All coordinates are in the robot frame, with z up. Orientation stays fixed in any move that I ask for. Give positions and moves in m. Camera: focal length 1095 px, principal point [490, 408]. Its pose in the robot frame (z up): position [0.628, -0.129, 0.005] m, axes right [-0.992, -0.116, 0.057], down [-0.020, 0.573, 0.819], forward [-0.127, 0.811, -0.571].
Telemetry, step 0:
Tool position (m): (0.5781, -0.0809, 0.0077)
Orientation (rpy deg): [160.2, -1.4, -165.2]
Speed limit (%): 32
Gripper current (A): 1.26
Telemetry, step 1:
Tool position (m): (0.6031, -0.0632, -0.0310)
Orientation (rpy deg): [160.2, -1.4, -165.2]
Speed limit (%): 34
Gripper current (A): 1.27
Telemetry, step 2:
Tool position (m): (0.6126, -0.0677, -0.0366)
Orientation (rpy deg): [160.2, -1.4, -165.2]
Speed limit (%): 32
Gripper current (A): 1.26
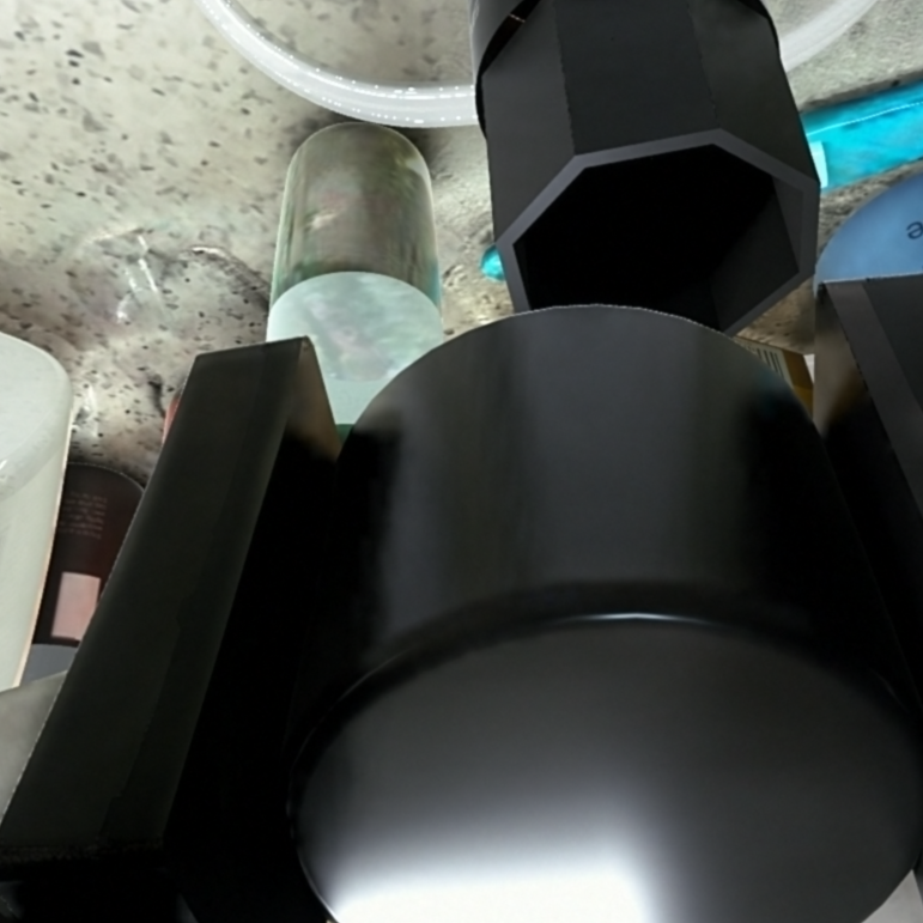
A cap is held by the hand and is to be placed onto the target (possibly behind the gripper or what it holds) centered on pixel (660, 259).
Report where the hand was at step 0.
(0.5781, -0.0809, 0.0077)

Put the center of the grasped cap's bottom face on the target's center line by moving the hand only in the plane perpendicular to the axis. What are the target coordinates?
(0.6017, -0.0648, -0.0366)

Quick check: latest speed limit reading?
32%
